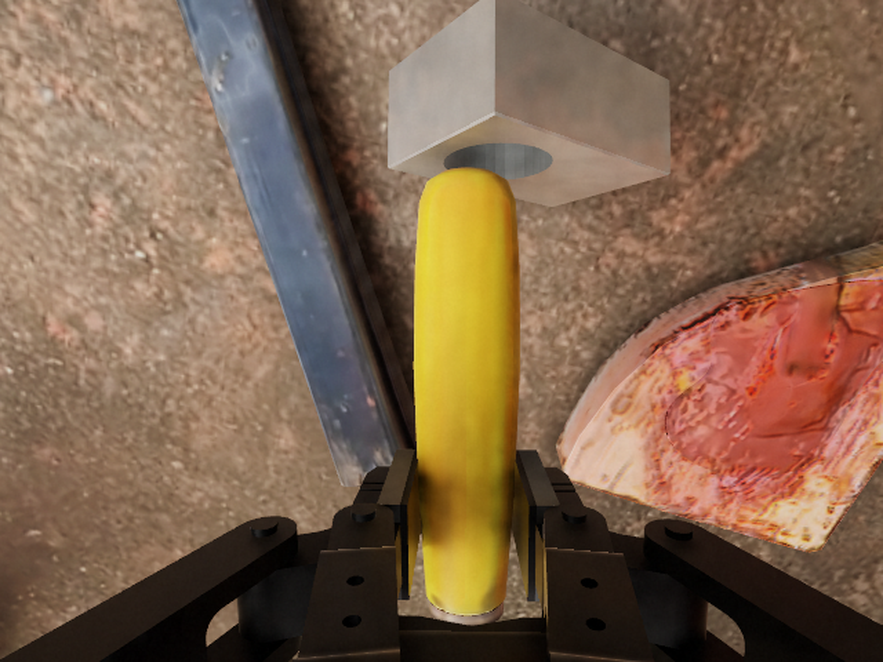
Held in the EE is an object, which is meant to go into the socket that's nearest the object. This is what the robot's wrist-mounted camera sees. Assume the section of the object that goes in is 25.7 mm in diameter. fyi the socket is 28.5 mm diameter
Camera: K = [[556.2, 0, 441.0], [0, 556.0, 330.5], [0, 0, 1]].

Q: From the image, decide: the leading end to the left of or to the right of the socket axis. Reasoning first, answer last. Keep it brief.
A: Leading end at (467, 172), socket at (497, 163)
Gap along the axis ≈ 3.5 mm
Pushed straight in, it lands at (467, 159)
Its miss has a component of 30.1 px left
Scale that way ≈ 3.84 px/mm
Offset = 30.1 / 3.84 = 7.8 mm
Answer: Left
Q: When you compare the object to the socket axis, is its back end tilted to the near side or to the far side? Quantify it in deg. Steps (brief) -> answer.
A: If it were straight, the object would be seen about 72° from end-on
It's seen about 77° from end-on
Its back end leans 77 - 72 = 5° to the far side, so its leading end points to the near side
Answer: Far side, 5°
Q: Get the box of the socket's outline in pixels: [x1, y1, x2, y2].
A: [443, 142, 552, 180]
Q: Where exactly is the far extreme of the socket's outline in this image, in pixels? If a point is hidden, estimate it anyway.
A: (496, 180)
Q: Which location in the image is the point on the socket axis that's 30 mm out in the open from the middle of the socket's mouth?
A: (497, 276)
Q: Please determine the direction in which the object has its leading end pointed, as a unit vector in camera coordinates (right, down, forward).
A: [0.00, -1.00, -0.05]
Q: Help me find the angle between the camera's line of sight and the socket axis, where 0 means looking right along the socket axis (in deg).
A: 71°
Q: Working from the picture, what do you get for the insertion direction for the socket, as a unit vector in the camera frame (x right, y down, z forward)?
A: [0.01, -1.00, 0.04]
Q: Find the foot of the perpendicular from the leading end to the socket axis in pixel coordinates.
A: (497, 176)
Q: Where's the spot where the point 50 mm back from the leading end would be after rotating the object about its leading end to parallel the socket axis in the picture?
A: (466, 366)
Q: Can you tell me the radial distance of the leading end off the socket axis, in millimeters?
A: 8.6 mm
